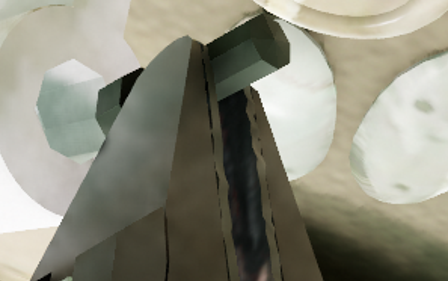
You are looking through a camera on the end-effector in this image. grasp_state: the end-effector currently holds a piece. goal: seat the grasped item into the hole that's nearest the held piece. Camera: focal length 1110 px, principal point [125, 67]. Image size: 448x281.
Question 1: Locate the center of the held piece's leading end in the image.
[126, 119]
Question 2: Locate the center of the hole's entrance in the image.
[76, 111]
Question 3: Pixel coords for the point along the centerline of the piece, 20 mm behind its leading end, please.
[259, 47]
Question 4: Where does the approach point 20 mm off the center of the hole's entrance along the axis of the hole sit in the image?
[206, 80]
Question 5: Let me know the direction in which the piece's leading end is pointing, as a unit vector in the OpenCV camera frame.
[-0.65, 0.38, 0.66]
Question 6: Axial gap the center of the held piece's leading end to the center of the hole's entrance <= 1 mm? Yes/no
No
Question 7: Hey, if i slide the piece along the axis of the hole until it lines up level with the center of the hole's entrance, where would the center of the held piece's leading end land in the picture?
[84, 128]
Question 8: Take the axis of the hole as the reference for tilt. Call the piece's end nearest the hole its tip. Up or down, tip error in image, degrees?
Down 12°
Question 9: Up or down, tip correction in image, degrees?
Up 12°
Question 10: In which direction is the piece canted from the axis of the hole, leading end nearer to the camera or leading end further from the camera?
Nearer
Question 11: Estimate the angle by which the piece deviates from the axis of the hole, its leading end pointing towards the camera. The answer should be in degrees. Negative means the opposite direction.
2
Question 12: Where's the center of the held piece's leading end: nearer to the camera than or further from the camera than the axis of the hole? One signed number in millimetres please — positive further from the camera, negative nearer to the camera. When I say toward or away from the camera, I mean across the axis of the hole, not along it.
1
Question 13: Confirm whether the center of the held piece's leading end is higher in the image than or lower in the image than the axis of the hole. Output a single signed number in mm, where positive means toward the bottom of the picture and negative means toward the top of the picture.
2
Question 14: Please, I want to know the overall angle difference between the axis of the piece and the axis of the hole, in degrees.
12°
